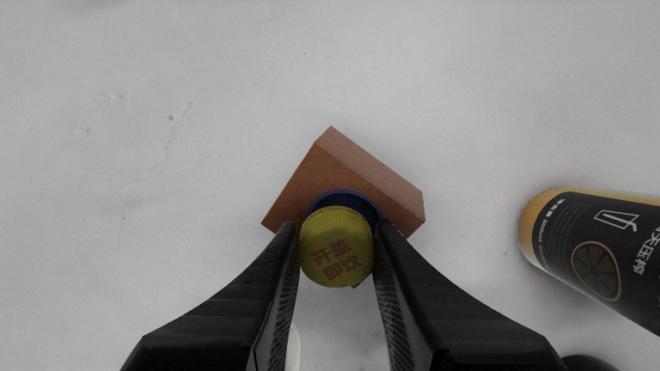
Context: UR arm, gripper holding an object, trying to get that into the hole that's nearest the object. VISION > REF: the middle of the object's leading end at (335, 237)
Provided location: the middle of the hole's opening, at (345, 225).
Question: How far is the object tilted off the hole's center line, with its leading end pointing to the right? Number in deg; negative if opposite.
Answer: -12
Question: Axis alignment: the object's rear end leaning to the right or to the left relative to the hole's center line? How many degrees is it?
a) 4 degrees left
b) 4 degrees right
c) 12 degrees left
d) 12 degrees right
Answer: d
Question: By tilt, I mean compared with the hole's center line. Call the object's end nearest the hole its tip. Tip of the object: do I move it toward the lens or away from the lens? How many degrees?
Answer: Toward the lens, 4°
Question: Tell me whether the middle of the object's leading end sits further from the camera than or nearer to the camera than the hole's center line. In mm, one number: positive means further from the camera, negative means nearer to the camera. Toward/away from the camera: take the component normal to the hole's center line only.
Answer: 3.8
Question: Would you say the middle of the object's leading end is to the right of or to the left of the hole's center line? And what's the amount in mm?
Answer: 2.1 mm left
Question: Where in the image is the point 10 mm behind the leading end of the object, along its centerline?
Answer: (336, 251)
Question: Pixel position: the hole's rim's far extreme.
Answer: (335, 252)
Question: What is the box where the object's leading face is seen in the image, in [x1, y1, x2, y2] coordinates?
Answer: [299, 205, 371, 266]
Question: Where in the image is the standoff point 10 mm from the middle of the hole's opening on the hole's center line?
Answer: (340, 238)
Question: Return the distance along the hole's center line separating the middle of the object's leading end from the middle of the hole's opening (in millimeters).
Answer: 5.1
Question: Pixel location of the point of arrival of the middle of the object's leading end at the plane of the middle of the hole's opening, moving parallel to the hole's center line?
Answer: (338, 230)
